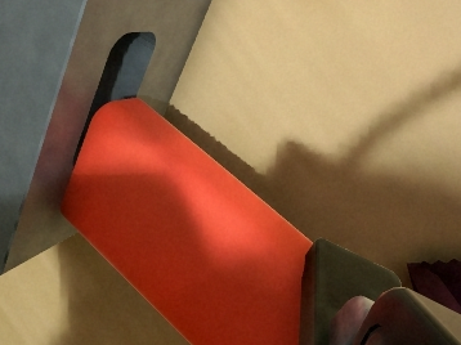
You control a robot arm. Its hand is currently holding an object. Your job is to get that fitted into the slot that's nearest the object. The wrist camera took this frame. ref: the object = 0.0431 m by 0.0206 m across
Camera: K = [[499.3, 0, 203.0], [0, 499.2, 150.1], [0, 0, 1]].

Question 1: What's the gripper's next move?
Tilt the object's rear end 6° toward the top of the picture and 6° to the far side, pivoting on its leading end. Turn it 3° clockwise, as seen from its rear end. Shift the object 16.0 mm toward the top of the picture and 7.7 mm to the near side. Then slide it straight in.

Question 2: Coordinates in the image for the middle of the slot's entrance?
(114, 102)

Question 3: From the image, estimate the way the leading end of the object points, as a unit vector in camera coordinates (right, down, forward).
[-0.72, -0.58, 0.38]

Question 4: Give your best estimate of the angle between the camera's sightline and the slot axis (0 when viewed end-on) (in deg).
63

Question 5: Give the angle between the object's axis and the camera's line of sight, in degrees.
60

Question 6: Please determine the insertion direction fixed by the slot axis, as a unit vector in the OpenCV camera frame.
[-0.81, -0.52, 0.28]

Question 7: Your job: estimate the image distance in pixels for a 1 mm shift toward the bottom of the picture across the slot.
3.4

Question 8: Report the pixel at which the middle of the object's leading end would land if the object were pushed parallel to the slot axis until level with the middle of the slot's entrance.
(93, 153)

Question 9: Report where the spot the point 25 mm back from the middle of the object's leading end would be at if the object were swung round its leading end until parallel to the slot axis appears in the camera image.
(165, 203)
